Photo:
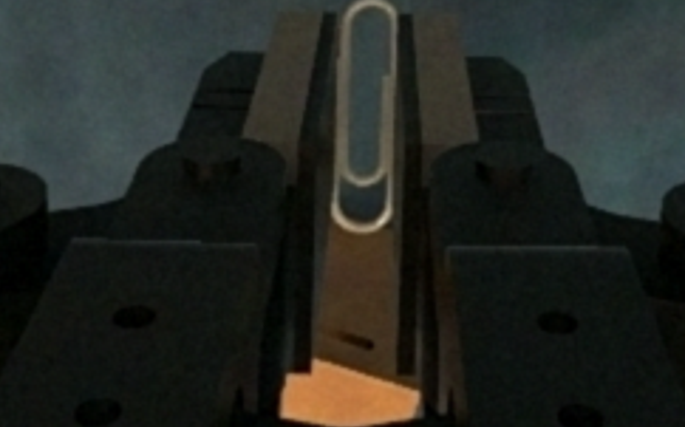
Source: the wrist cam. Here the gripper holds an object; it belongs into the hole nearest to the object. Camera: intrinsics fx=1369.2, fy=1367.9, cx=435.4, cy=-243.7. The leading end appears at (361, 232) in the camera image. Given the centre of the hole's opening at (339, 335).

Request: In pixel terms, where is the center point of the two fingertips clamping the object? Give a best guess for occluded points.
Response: (365, 119)

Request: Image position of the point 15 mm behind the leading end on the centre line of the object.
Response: (365, 111)

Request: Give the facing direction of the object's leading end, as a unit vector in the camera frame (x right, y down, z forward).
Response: [-0.04, 0.98, 0.17]

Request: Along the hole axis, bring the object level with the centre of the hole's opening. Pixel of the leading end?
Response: (320, 354)

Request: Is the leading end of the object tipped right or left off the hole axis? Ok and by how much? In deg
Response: 16° right

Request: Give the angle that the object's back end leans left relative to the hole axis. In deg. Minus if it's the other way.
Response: 16

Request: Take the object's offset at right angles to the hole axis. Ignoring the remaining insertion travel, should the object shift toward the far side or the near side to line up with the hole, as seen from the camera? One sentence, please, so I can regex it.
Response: It should shift toward the far side.

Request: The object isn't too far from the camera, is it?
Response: No, it isn't.

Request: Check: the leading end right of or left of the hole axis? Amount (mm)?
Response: 1.5 mm left

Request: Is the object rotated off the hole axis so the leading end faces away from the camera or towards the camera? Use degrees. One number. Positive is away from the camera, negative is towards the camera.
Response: 3

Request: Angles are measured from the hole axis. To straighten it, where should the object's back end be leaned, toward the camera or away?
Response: It should be leaned away from the camera.

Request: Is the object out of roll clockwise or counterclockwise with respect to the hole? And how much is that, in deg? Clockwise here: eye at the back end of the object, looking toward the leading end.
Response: 4° counterclockwise
